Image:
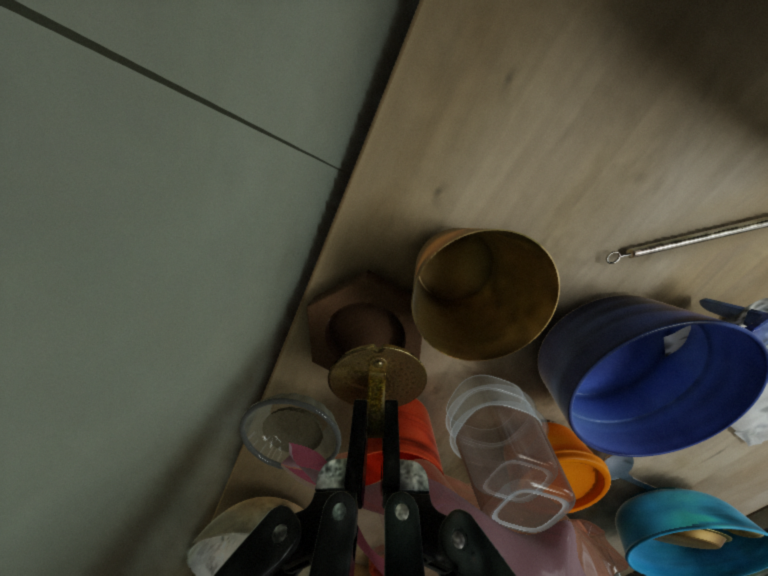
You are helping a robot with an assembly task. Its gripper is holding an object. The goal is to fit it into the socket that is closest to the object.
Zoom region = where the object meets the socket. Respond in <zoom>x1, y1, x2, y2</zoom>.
<zoom>260, 210, 510, 460</zoom>
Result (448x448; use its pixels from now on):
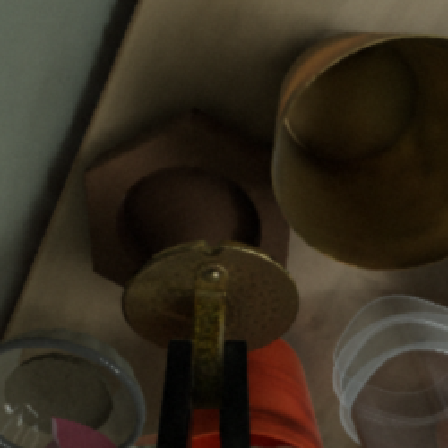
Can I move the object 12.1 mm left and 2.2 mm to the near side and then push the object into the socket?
No. Swing the object's tail end 6° left and 10° to the near side, pivoting on its leading end. Then make that move, and slide it straight in.
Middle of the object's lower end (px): (211, 298)
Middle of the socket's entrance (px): (188, 231)
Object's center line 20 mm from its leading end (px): (212, 355)
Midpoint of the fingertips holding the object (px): (208, 359)
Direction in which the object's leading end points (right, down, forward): [-0.04, -0.54, 0.84]
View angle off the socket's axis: 35°
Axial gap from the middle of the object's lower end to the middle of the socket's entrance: 34.3 mm
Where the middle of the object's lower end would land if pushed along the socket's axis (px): (216, 239)
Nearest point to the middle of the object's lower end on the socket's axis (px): (177, 288)
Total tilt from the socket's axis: 12°
